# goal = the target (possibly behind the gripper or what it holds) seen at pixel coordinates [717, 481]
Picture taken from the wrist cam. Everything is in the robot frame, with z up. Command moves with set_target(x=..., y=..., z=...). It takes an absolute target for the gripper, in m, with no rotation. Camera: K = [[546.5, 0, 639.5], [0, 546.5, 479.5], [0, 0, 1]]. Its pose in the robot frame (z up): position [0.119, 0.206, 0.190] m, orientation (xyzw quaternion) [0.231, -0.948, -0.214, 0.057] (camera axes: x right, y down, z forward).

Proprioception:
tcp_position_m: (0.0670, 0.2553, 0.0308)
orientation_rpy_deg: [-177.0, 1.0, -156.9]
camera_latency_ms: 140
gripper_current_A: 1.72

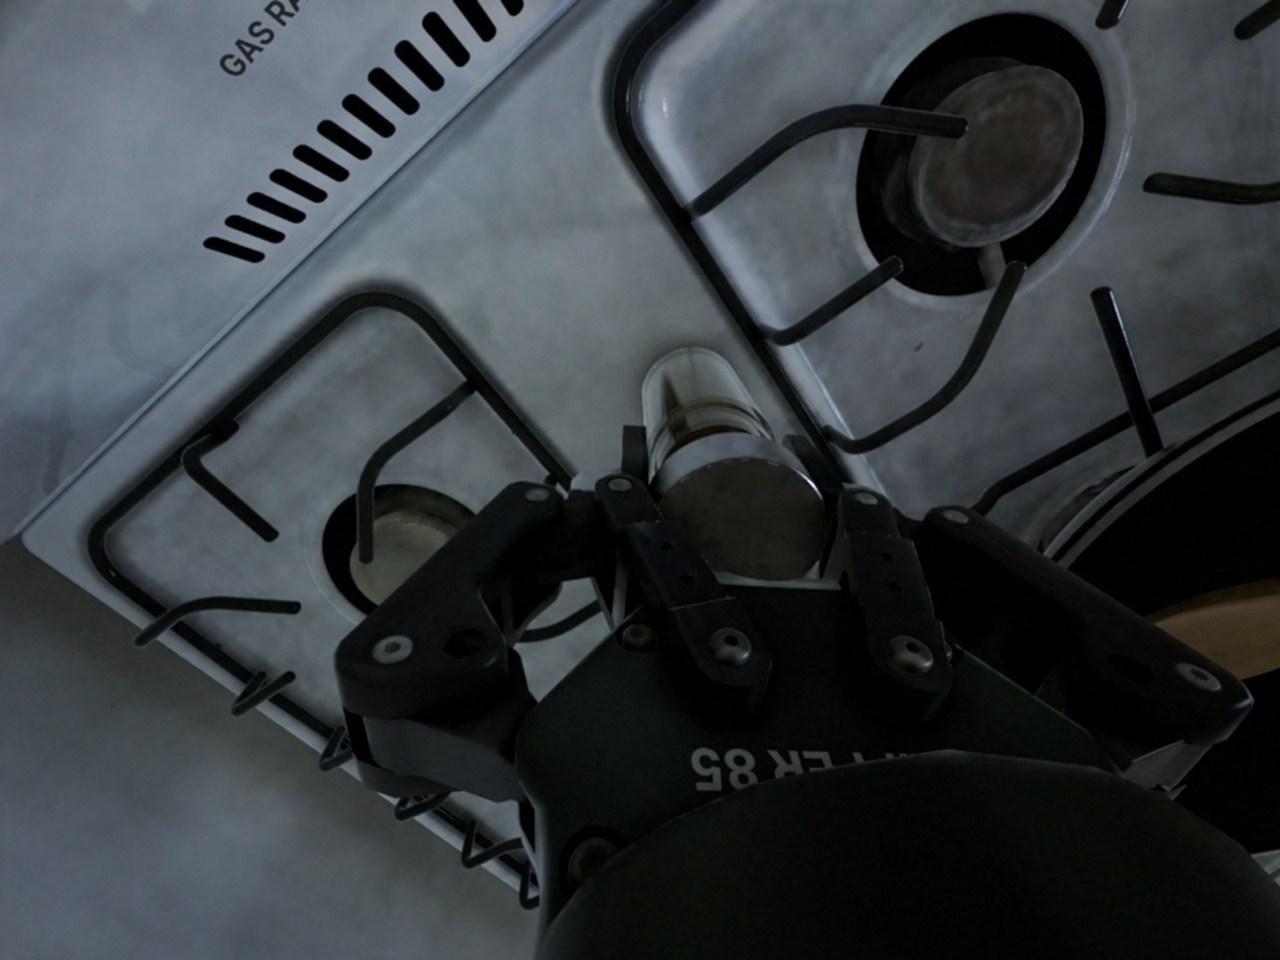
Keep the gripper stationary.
set_target(x=0.0670, y=0.2553, z=0.0308)
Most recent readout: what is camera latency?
140 ms
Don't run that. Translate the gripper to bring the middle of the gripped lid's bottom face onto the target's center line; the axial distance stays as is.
set_target(x=0.0660, y=0.2566, z=0.0308)
